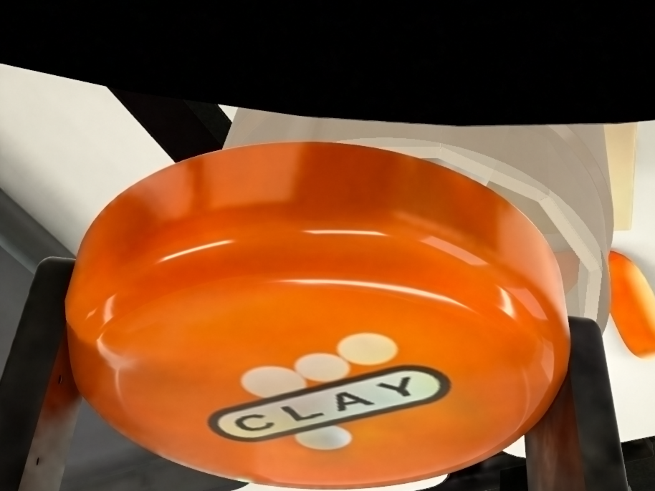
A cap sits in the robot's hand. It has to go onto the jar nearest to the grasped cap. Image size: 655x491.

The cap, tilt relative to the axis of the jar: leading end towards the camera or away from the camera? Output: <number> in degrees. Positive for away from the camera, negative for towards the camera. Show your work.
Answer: Leading end at (321, 309)
10 mm back along its center line: (318, 365)
If it were straight, that would be at (310, 360)
The difference has a component of 4.6 px away from the camera
At about 4.21 px/mm, that's 4.6 / 4.21 = 1.1 mm
Its back end leans asin(1.1 / 10) = 6° that way, so its leading end points towards the camera
So: -6
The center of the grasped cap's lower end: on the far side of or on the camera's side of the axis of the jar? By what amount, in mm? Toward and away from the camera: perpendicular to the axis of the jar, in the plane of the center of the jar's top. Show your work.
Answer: Leading end at (321, 309), jar at (397, 303)
Gap along the axis ≈ 8.0 mm
Pushed straight on, it lands at (328, 272)
Its miss has a component of 20.1 px towards the camera
Scale that way ≈ 4.22 px/mm
Offset = 20.1 / 4.22 = 4.8 mm
So: camera's side, 4.8 mm
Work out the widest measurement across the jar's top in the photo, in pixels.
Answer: 399 px
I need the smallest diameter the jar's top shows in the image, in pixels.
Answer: 269 px
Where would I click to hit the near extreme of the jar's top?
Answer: (430, 146)
